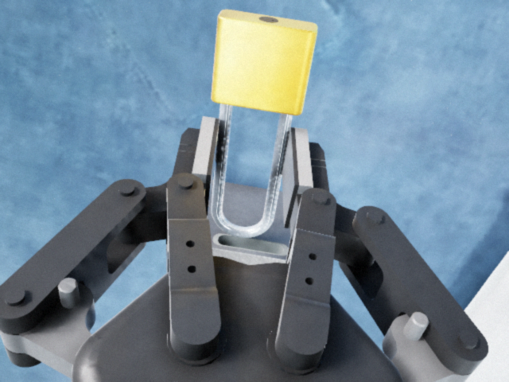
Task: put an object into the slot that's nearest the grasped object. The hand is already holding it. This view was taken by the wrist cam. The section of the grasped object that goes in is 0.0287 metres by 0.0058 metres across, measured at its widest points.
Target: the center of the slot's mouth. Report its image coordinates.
(250,244)
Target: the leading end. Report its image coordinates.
(239,236)
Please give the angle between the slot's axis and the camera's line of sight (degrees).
50.4
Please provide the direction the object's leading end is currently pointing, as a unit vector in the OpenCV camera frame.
[-0.12, 0.83, 0.55]
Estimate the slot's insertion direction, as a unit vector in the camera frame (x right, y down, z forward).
[-0.13, 0.82, 0.56]
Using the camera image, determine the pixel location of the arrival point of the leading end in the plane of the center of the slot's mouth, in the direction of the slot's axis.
(238,239)
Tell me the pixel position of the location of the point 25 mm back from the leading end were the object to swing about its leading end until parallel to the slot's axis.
(246,191)
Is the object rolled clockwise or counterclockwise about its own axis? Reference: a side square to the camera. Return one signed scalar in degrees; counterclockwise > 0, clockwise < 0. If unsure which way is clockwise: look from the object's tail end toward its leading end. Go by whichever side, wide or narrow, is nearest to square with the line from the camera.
-3.0
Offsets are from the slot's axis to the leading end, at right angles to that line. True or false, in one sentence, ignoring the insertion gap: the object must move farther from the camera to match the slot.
False, it must not move farther from the camera.
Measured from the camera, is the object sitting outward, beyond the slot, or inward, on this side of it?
Outward
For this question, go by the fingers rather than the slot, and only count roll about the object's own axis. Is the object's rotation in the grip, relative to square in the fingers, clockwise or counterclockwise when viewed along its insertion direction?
Clockwise
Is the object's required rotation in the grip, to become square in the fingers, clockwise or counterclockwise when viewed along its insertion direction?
Counterclockwise
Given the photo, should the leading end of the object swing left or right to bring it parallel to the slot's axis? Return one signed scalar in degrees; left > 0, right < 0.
0.8
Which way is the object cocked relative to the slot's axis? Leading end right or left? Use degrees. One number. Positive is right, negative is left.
0.8
